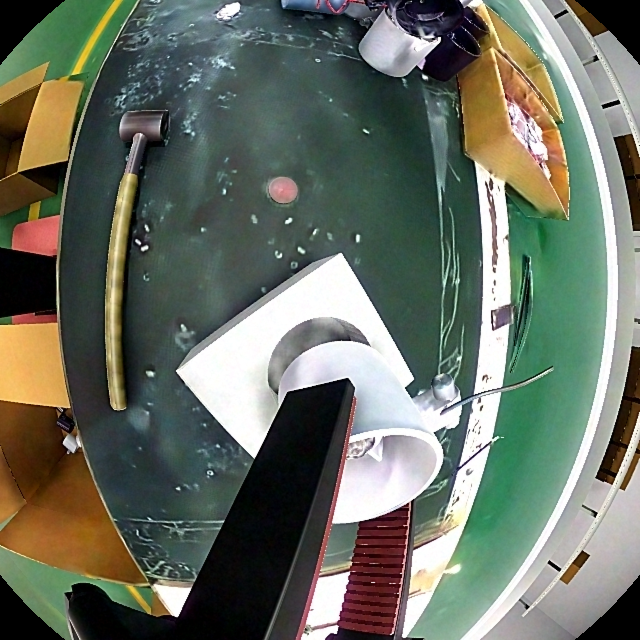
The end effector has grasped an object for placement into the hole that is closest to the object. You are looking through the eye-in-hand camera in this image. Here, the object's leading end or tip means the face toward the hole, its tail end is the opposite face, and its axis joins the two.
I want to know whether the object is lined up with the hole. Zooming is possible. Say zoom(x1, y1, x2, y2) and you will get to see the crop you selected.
zoom(180, 220, 470, 510)
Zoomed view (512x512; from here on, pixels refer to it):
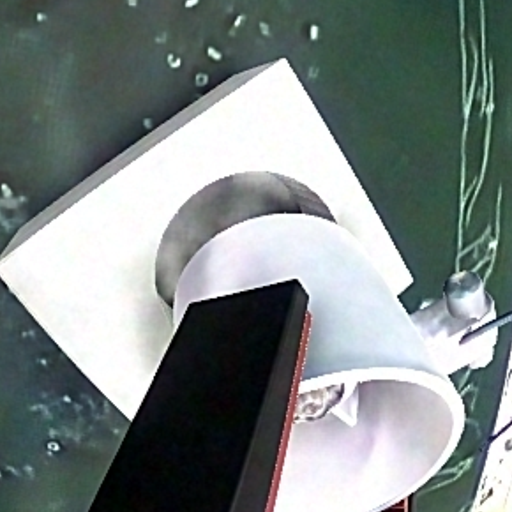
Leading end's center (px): (276, 303)
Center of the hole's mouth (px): (254, 270)
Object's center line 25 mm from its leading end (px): (296, 366)
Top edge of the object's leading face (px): (284, 212)
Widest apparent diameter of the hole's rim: 197 px
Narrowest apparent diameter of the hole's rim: 179 px
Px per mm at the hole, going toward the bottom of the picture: 3.3
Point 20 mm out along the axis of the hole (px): (279, 292)
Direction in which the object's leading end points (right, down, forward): [-0.14, -0.39, 0.91]
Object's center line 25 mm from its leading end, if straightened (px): (314, 338)
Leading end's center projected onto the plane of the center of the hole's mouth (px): (264, 291)
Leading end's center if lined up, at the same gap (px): (266, 281)
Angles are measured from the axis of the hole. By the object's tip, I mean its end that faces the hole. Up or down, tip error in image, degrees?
Up 17.2°
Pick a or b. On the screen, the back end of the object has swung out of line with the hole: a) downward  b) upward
a
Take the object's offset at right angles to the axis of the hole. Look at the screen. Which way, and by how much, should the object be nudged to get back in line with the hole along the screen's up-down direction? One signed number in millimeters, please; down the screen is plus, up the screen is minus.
-6.7 mm
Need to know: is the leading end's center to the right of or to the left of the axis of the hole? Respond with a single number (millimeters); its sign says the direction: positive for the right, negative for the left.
3.0
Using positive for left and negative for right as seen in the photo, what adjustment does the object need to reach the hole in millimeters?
+3.0 mm
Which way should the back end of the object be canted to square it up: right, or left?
It should be canted right.
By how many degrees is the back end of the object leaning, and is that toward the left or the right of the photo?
8.5°, toward the left.
